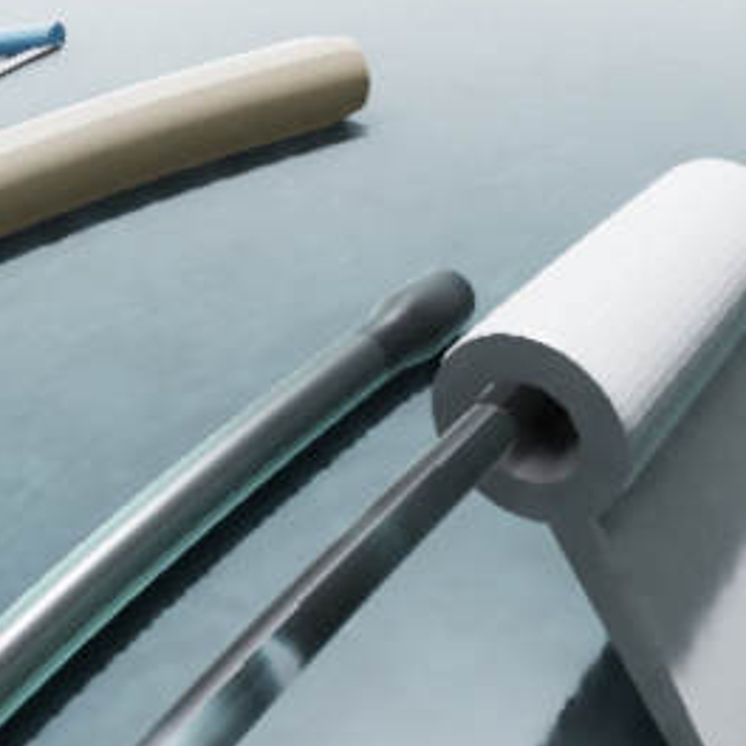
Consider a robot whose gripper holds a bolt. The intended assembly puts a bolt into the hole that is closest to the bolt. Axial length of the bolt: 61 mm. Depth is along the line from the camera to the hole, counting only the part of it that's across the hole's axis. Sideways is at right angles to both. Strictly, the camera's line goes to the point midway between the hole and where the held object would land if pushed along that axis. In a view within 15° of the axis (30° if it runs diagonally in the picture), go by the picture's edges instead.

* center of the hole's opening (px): (525, 433)
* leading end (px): (496, 424)
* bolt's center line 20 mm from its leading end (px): (336, 585)
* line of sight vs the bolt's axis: 46°
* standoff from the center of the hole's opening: 4.0 mm
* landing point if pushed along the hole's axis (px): (521, 399)
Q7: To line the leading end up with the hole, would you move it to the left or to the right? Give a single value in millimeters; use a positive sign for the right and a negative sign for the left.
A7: +2.1
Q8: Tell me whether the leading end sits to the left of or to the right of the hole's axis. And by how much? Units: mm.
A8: 2.1 mm left
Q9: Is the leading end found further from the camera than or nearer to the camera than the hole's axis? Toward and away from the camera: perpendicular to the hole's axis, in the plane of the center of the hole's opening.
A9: nearer
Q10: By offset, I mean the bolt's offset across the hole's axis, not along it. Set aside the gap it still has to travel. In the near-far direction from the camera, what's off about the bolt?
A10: It's too near the camera.
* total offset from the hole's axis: 3.2 mm
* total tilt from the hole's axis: 2°
